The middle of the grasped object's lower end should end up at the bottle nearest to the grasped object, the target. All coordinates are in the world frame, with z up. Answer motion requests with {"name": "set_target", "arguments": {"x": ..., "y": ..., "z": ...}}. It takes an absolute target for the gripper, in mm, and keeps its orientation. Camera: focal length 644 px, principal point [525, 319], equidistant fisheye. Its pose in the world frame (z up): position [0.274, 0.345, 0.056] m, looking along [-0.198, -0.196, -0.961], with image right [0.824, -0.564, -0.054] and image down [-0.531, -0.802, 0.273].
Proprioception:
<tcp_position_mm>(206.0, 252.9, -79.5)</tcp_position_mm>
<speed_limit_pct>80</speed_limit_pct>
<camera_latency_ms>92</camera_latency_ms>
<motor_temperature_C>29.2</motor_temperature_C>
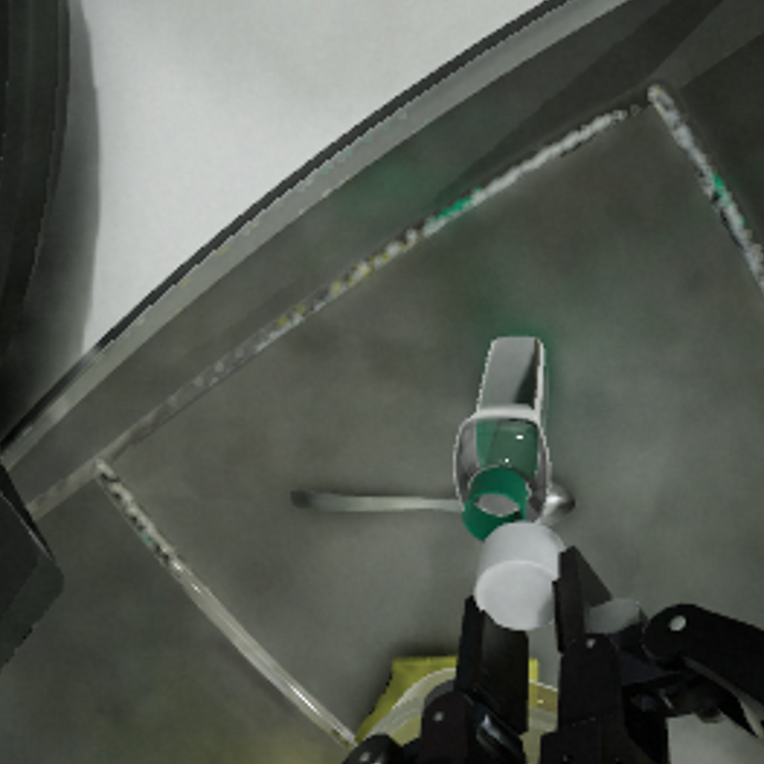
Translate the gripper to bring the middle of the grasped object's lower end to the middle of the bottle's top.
{"name": "set_target", "arguments": {"x": 193.1, "y": 253.7, "z": -108.1}}
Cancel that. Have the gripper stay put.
{"name": "set_target", "arguments": {"x": 206.0, "y": 252.9, "z": -79.5}}
